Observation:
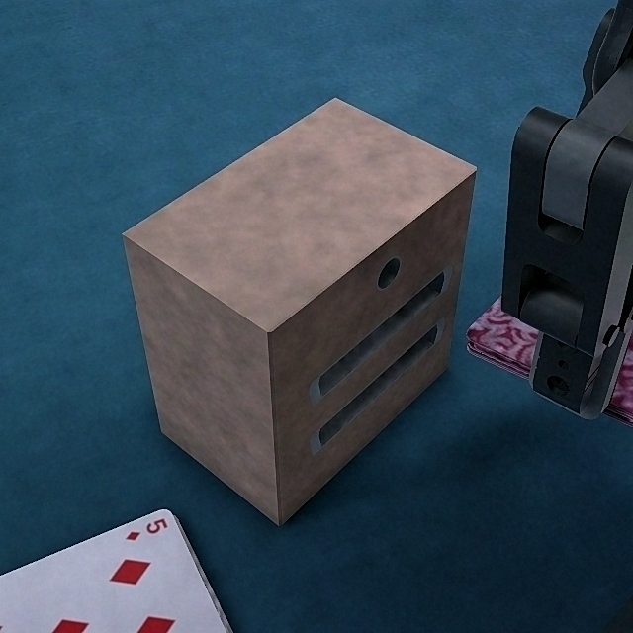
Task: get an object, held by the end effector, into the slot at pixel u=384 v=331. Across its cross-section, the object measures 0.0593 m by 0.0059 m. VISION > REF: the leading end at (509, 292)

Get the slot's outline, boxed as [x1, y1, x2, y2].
[318, 275, 444, 392]
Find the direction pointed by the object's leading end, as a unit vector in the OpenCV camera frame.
[-0.78, -0.37, 0.51]
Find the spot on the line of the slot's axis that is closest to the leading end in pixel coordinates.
(447, 371)
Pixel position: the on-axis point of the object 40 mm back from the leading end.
(628, 340)
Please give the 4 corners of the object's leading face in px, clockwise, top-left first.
(552, 241), (551, 255), (462, 348), (463, 333)
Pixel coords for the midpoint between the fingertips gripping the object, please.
(619, 329)
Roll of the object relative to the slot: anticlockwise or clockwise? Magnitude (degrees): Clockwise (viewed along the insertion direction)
clockwise, 1.3°
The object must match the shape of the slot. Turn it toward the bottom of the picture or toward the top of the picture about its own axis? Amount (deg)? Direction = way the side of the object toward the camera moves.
down, 1.3°
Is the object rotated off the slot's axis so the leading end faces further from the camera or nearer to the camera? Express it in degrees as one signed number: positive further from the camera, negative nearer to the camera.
2.7
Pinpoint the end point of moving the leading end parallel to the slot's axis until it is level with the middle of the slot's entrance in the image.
(446, 257)
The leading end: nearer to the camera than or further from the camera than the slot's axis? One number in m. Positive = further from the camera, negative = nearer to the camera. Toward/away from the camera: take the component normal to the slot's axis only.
0.0118
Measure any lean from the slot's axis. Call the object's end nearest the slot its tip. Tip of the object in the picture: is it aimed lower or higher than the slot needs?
lower
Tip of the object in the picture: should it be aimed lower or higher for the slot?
higher
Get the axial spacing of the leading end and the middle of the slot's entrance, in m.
0.0251 m
